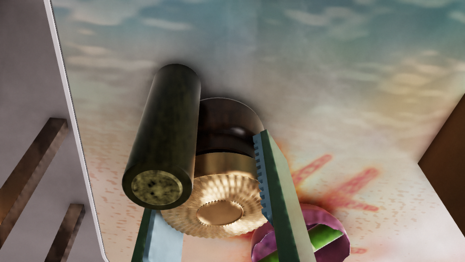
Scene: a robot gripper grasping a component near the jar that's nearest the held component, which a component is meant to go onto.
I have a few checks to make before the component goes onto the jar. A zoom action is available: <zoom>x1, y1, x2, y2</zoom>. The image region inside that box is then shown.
<zoom>140, 72, 330, 262</zoom>
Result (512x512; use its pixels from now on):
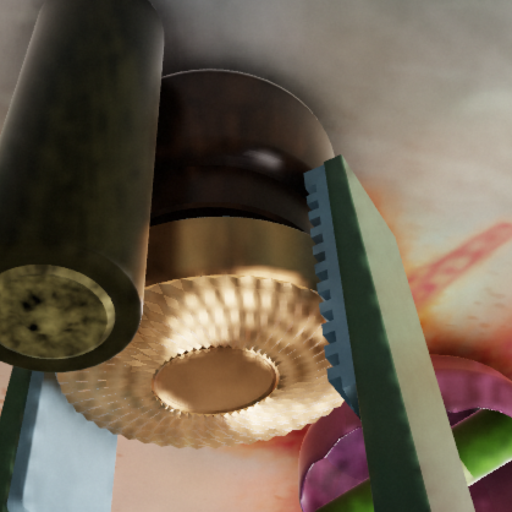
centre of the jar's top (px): (210, 297)
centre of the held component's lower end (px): (211, 315)
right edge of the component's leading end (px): (360, 308)
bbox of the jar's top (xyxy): [84, 201, 335, 378]
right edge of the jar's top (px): (336, 296)
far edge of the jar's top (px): (211, 379)
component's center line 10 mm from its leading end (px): (214, 363)
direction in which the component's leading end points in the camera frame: [-0.08, -0.70, 0.71]
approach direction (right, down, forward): [-0.03, -0.60, 0.80]
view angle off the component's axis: 55 degrees
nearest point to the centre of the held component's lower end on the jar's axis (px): (210, 316)
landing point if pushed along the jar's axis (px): (211, 296)
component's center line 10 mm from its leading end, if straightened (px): (211, 358)
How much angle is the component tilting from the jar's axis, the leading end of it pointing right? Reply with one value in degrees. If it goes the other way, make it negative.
-3
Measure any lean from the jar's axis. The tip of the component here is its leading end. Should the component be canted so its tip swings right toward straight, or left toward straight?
Right
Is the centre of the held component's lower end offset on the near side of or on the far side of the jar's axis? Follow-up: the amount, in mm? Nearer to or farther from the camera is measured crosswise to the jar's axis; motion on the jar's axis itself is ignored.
0 mm
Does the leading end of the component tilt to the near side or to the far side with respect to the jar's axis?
near side
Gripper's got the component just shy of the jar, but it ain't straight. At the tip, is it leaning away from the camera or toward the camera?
Toward
